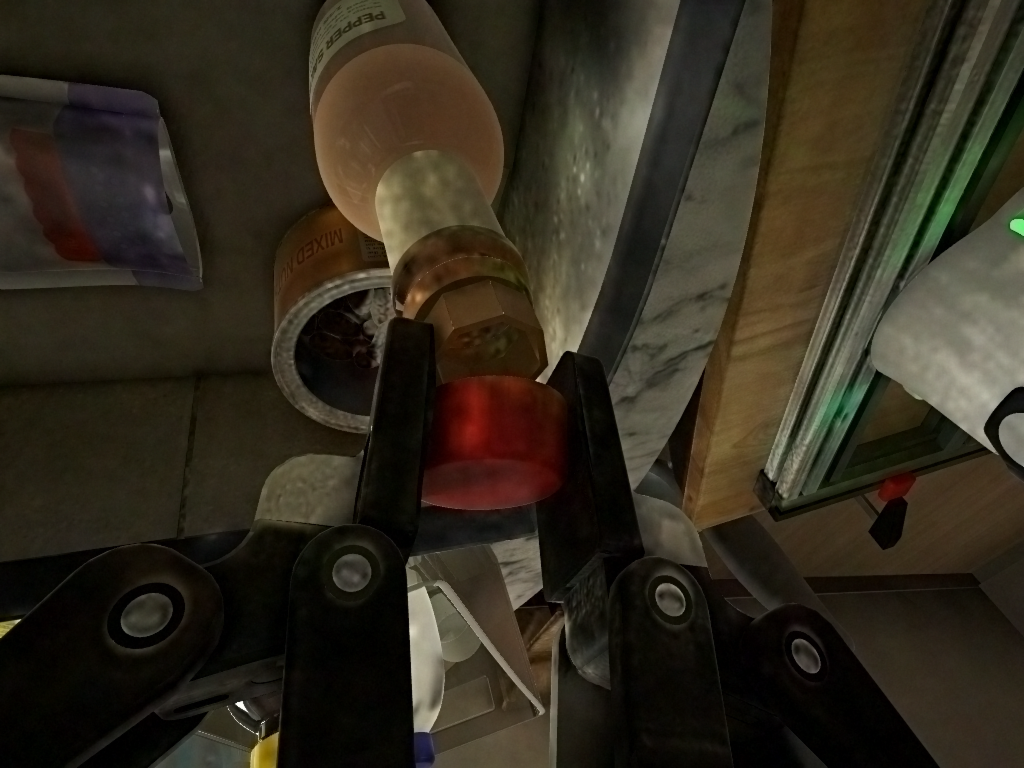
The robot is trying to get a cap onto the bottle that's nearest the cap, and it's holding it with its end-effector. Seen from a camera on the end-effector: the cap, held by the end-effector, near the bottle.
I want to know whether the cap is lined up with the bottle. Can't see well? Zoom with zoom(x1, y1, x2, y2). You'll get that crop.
zoom(350, 240, 620, 510)
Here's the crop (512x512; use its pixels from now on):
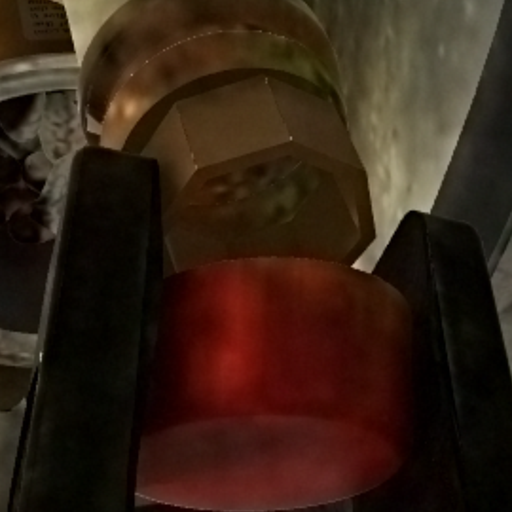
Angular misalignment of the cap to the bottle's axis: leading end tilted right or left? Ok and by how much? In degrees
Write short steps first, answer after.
Leading end at x=264, y=327
10 mm back along its center line: x=265, y=431
If it were straight, that would be at x=293, y=413
The difference has a component of 32.9 px left
At about 12.02 px/mm, that's 32.9 / 12.02 = 2.7 mm
Its rear end leans asin(2.7 / 10) = 16° that way, so its leading end points right
Final answer: 16° right
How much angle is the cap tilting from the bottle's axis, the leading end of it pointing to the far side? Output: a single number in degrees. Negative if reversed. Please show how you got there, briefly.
If it were straight, the cap would be seen about 49° from end-on
It's seen about 61° from end-on
Its rear end leans 61 - 49 = 12° to the far side, so its leading end points to the near side
Final answer: -12
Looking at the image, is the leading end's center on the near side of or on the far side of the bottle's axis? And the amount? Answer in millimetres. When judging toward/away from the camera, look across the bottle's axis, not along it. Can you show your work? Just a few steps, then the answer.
Leading end at x=264, y=327, bottle at x=267, y=237
Gap along the axis ≈ 5.1 mm
Pushed straight on, it lands at x=251, y=287
Its miss has a component of 42.0 px to the far side
Scale that way ≈ 7.75 px/mm
Offset = 42.0 / 7.75 = 5.4 mm
Final answer: 5.4 mm to the far side
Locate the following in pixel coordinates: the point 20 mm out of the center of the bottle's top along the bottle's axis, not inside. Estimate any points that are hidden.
x=330, y=410
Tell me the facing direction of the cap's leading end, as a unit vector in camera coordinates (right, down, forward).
[-0.03, -0.85, 0.52]
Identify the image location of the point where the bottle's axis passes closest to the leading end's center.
x=281, y=277
